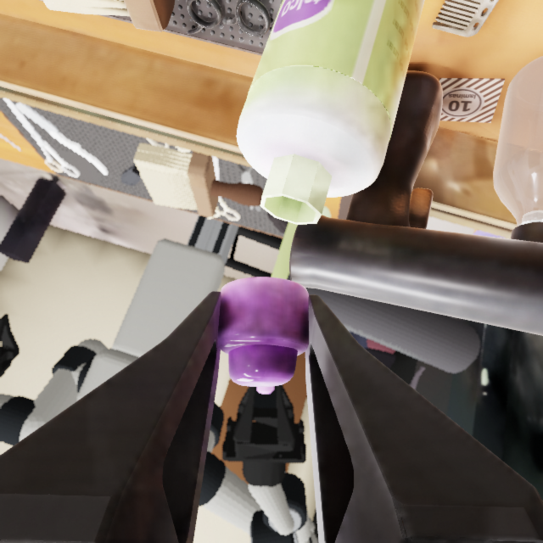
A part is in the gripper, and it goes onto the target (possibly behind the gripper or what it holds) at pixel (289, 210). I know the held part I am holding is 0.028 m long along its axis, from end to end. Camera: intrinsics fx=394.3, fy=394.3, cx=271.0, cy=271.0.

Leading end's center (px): (264, 292)
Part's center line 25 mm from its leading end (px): (262, 374)
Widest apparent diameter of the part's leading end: 89 px
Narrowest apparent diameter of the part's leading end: 31 px
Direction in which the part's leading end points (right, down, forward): [0.01, -0.92, 0.39]
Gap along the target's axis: 31 mm
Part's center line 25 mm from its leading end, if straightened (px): (239, 371)
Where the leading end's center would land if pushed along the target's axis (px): (291, 205)
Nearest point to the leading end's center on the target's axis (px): (263, 294)
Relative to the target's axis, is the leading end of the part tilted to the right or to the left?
Left
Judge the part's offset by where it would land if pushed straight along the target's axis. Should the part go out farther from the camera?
Yes
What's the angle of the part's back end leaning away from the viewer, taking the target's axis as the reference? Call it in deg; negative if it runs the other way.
-9
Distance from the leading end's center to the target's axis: 4 mm
